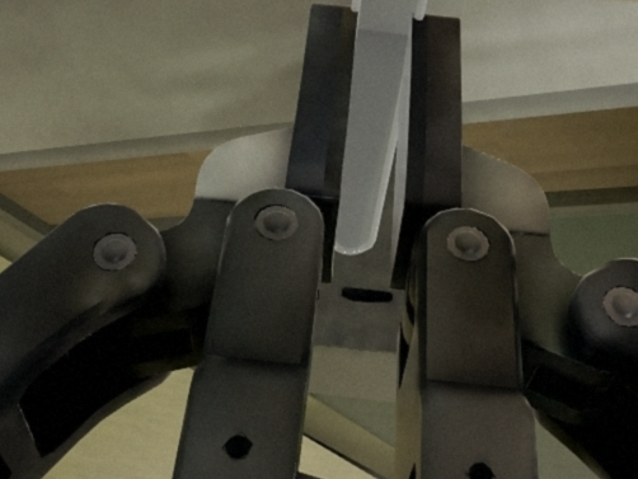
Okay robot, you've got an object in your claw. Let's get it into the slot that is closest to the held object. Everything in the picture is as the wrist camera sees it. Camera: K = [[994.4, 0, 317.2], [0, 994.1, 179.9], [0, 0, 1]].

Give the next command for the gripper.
Swing the object's tail end 11.2° to the near side, pivoting on its leading end. Move the object 5.8 mm right and 2.3 mm to the near side. Then push it straight in.
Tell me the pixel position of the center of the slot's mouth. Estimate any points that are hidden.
(366, 295)
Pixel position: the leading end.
(347, 251)
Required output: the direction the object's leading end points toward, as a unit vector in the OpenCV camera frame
[-0.07, 0.59, 0.80]
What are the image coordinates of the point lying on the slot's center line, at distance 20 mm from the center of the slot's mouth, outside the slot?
(374, 263)
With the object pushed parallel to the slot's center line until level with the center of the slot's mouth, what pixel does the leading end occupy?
(342, 280)
